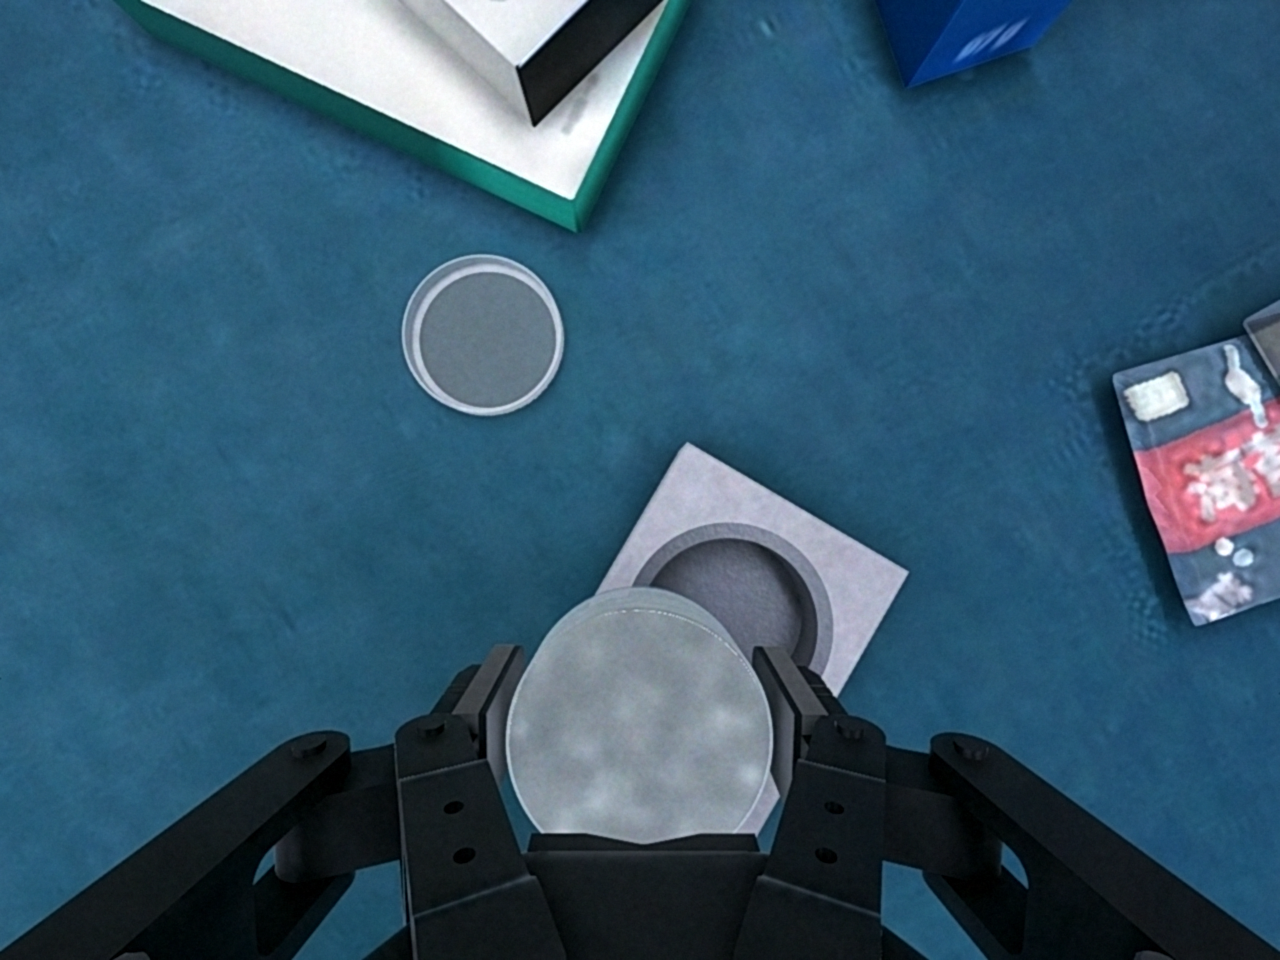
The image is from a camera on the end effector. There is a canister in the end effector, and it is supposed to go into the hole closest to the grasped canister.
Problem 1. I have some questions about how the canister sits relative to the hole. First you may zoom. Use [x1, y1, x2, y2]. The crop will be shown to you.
[440, 340, 1040, 940]
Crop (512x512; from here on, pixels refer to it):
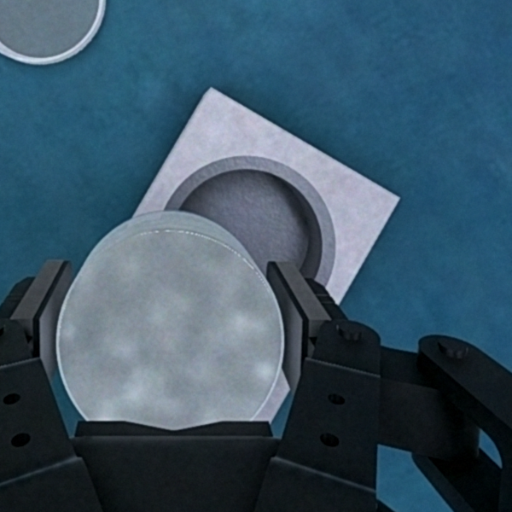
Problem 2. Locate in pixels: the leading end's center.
[169, 299]
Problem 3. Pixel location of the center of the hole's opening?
[246, 245]
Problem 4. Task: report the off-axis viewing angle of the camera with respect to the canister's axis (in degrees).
19°
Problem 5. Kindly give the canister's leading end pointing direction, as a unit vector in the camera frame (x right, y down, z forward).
[-0.02, 0.02, 1.00]
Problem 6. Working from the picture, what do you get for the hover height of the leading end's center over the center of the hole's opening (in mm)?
32.2 mm
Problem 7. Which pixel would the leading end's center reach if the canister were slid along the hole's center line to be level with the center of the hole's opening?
[169, 269]
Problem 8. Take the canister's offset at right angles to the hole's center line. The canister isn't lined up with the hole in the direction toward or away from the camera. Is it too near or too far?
Too far
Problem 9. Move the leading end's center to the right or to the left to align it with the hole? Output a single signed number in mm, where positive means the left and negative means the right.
-30.4
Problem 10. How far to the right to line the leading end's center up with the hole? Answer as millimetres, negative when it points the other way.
+30.4
